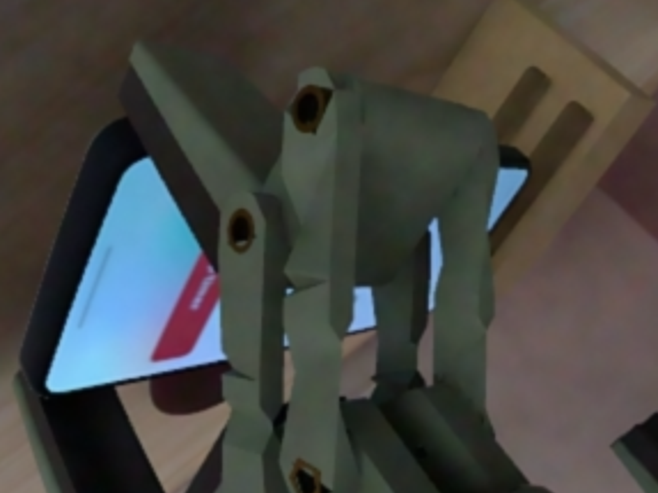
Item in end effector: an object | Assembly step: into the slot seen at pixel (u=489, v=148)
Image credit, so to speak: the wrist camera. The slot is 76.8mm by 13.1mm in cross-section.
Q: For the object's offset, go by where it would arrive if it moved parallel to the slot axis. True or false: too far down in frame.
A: True
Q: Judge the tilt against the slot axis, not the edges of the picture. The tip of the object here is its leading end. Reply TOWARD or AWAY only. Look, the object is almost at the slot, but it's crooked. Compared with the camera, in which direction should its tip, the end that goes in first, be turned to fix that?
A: TOWARD
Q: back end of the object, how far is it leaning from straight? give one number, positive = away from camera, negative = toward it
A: -2°
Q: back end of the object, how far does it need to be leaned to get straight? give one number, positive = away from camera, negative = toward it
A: +2°
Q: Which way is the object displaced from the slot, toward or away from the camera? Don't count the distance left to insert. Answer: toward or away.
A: toward
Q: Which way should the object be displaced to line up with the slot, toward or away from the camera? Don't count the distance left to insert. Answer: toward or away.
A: away
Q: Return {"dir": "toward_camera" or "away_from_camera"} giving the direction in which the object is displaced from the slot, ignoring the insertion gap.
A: {"dir": "toward_camera"}
